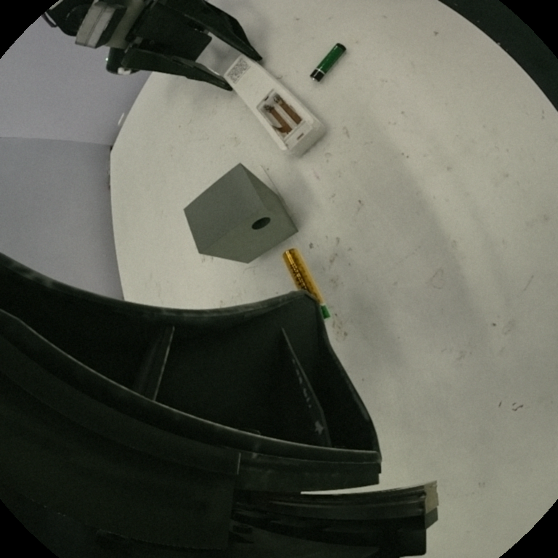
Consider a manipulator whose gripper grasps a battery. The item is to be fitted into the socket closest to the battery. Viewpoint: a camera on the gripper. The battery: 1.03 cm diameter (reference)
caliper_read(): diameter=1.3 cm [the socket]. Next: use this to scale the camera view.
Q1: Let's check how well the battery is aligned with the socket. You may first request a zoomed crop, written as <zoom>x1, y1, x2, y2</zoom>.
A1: <zoom>220, 190, 370, 340</zoom>
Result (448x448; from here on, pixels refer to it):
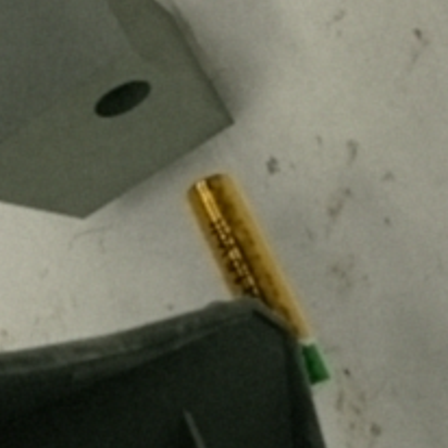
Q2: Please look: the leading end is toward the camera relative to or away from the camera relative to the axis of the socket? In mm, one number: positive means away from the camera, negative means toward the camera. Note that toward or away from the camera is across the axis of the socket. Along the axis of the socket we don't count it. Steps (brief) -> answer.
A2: Leading end at (208, 188), socket at (122, 99)
Gap along the axis ≈ 27.6 mm
Pushed straight in, it lands at (147, 73)
Its miss has a component of 11.9 px toward the camera
Scale that way ≈ 2.17 px/mm
Offset = 11.9 / 2.17 = 5.5 mm
Answer: -5.5
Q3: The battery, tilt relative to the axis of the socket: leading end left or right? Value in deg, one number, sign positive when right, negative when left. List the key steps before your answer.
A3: Leading end at (208, 188)
20 mm back along its center line: (252, 278)
If it were straight, that would be at (256, 281)
The difference has a component of 3.1 px left
At about 5.52 px/mm, that's 3.1 / 5.52 = 0.6 mm
Its tail end leans asin(0.6 / 20) = 2° that way, so its leading end points right
Answer: 2
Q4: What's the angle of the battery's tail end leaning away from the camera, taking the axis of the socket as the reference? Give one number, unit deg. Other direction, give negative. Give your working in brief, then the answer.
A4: If it were straight, the battery would be seen about 73° from end-on
It's seen about 63° from end-on
Its tail end leans 73 - 63 = 10° toward the camera, so its leading end points away from the camera
Answer: -10
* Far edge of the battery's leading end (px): (213, 199)
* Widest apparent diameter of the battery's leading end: 54 px
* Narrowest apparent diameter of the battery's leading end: 24 px
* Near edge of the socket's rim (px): (115, 86)
